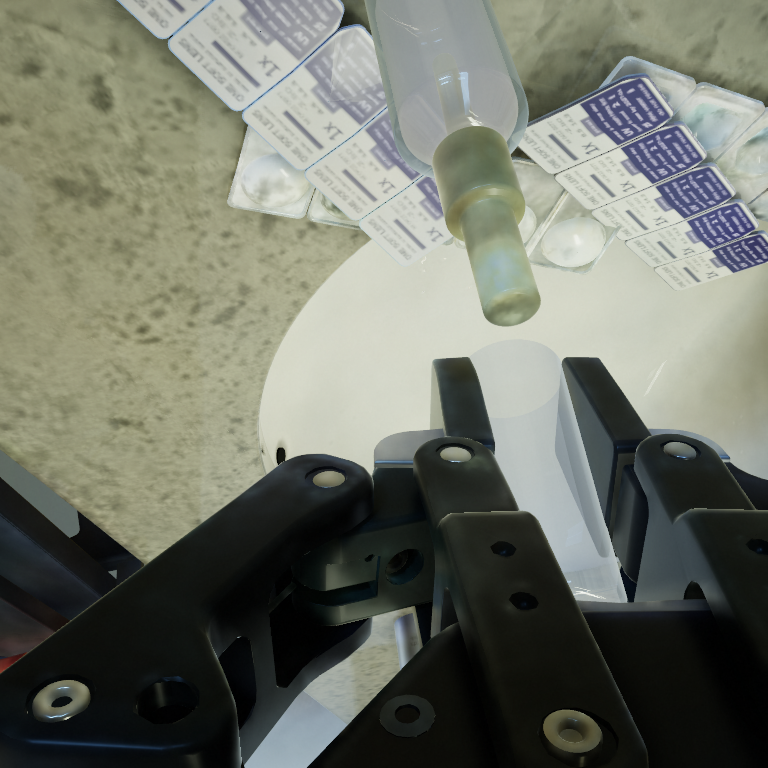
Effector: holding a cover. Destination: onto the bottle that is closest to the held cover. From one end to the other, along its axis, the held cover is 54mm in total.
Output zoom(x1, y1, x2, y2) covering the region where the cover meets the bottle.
zoom(260, 210, 610, 560)
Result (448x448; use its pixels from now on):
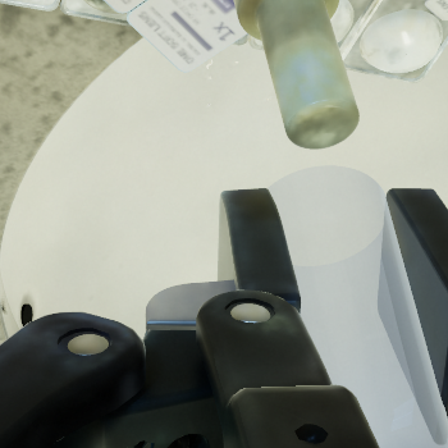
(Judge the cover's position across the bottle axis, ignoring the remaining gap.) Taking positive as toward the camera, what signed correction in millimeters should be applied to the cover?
+2 mm
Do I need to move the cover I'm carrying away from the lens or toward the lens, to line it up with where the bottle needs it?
I need to move it toward the lens.
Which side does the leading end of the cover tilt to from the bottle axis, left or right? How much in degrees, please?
right, 1 degree
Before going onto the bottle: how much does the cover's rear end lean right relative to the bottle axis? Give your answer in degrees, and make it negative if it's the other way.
-1
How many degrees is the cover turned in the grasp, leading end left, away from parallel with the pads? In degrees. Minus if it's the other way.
1
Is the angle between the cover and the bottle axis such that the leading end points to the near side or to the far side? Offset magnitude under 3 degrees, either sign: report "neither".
far side
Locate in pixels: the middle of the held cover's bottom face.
[318, 217]
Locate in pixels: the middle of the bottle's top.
[323, 128]
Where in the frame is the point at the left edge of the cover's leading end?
[251, 234]
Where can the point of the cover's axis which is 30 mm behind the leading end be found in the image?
[353, 368]
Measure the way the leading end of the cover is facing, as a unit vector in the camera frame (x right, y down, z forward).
[-0.05, -0.68, 0.73]
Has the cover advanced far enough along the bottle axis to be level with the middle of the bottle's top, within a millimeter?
no
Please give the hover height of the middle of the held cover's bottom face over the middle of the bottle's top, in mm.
16 mm
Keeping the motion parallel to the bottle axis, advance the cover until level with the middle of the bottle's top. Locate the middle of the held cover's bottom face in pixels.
[298, 141]
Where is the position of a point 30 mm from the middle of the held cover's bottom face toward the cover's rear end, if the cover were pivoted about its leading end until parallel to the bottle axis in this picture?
[363, 390]
